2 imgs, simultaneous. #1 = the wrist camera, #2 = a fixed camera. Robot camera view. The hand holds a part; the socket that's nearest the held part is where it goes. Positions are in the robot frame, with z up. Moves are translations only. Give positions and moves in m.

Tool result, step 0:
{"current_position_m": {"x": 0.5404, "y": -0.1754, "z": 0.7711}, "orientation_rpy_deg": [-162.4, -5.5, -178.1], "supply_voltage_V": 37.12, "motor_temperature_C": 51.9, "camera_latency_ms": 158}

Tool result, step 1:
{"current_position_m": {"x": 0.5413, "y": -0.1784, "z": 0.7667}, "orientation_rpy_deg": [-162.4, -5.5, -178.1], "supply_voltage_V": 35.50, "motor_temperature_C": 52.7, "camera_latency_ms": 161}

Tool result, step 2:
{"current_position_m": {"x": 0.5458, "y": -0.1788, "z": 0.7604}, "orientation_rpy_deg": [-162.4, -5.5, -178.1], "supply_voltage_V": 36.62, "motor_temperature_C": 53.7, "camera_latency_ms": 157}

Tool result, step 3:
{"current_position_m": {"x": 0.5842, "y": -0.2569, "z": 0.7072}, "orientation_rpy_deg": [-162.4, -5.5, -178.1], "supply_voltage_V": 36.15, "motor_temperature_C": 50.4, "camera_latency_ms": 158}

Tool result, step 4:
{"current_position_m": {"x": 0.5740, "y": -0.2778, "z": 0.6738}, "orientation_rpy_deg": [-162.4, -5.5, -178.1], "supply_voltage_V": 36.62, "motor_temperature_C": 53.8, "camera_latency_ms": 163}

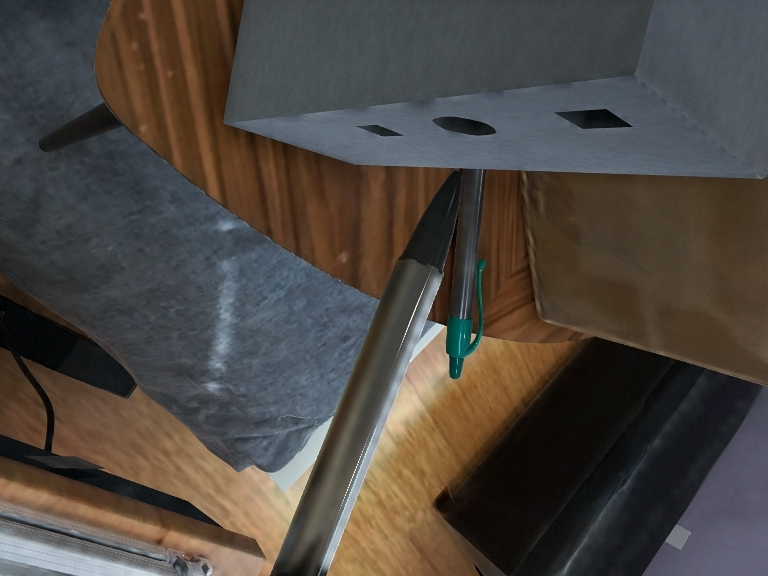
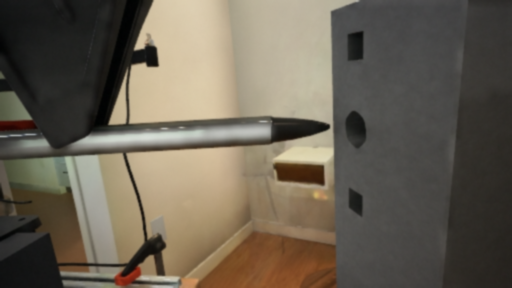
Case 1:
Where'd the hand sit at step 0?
{"x": 0.5404, "y": -0.1754, "z": 0.7711}

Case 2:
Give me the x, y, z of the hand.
{"x": 0.5740, "y": -0.2778, "z": 0.6738}

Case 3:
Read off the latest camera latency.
163 ms
